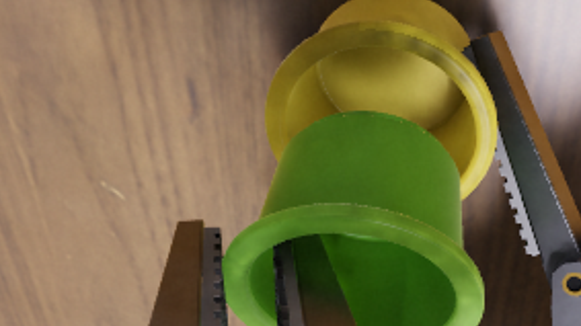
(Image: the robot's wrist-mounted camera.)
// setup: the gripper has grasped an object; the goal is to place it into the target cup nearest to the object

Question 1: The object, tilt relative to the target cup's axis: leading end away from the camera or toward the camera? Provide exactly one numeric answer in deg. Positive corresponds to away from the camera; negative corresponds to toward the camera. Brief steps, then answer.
If it were straight, the object would be seen about 37° from end-on
It's seen about 47° from end-on
Its tail end leans 47 - 37 = 10° away from the camera, so its leading end points toward the camera
Answer: -10
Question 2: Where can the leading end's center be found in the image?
(371, 171)
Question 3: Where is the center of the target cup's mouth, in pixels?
(379, 135)
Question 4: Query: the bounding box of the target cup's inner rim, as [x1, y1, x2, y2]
[284, 46, 475, 209]
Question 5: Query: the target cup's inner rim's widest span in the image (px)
192
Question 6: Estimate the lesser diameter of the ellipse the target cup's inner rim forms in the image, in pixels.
159
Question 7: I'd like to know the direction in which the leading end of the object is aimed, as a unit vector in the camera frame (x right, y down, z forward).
[0.07, -0.75, 0.66]
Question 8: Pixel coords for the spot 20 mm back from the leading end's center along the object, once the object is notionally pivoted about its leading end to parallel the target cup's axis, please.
(359, 230)
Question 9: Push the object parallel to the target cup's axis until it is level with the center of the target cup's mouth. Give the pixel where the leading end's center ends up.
(377, 136)
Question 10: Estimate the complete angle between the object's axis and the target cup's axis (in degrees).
11
